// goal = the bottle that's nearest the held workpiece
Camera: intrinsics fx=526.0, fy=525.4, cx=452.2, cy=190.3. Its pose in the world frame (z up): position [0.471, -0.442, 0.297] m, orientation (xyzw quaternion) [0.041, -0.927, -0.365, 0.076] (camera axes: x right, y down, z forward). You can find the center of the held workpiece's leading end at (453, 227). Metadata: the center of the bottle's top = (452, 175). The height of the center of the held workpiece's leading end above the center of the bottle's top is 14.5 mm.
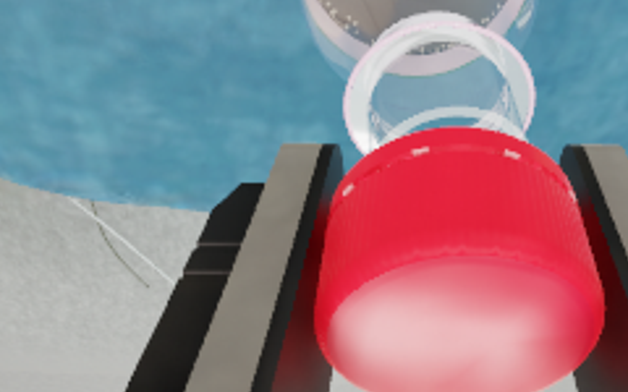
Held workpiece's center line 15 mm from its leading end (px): (460, 329)
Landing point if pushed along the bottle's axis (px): (442, 154)
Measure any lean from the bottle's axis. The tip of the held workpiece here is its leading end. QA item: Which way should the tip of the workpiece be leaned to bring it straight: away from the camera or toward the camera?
The tip should be leaned 3° toward the camera.
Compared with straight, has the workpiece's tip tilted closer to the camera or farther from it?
Farther from the camera.
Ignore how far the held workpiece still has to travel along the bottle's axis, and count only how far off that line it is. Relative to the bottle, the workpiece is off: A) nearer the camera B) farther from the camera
A
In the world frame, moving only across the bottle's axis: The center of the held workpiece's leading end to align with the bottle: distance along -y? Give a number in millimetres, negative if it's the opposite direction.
-4
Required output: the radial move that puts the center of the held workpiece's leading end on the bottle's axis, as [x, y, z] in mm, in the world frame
[-1.9, 3.9, 0.0]
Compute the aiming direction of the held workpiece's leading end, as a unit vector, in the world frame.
[-0.07, 0.04, -1.00]
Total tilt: 5°
